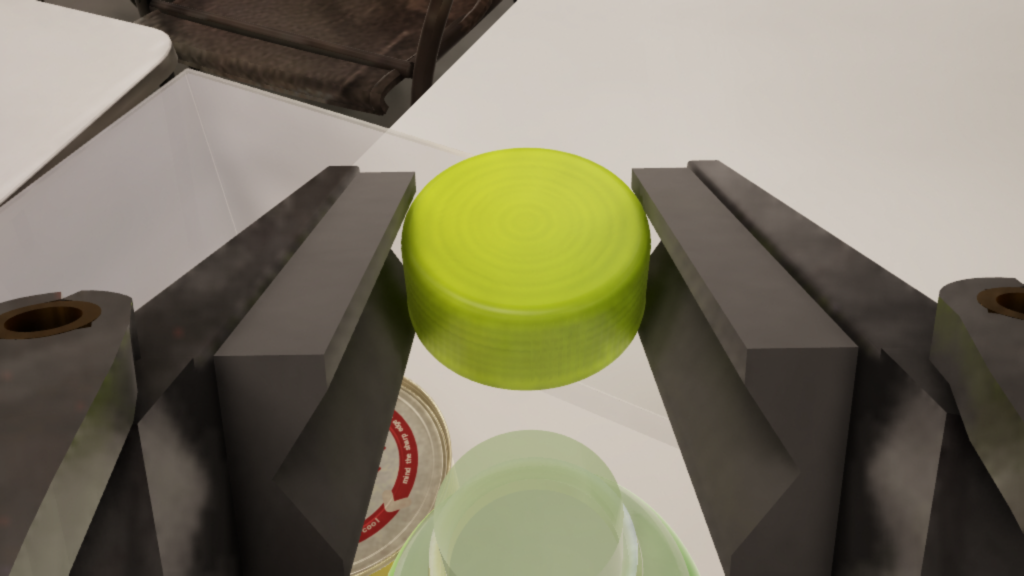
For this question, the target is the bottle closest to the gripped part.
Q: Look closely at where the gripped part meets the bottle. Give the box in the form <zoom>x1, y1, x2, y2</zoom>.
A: <zoom>250, 26, 800, 576</zoom>
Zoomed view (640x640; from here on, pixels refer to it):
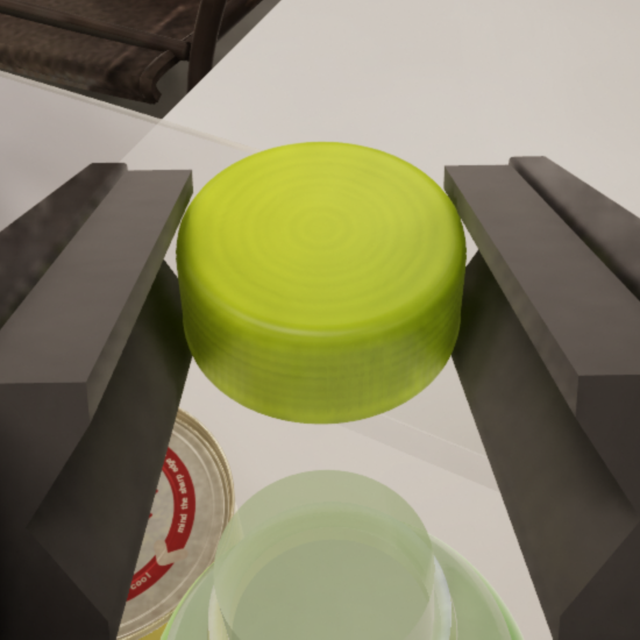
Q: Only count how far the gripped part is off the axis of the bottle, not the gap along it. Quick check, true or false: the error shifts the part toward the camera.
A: False
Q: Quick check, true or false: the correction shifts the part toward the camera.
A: True
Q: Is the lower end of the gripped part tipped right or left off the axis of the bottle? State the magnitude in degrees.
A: 3 degrees left
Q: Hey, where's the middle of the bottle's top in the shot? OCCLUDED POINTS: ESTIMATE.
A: (323, 563)
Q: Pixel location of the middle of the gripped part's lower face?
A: (321, 311)
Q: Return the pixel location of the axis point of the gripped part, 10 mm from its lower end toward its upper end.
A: (320, 248)
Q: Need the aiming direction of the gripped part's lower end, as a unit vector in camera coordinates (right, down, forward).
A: [0.02, 0.67, 0.74]
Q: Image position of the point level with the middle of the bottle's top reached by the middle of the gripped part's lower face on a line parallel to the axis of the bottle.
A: (332, 431)
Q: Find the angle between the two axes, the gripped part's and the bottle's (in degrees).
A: 3
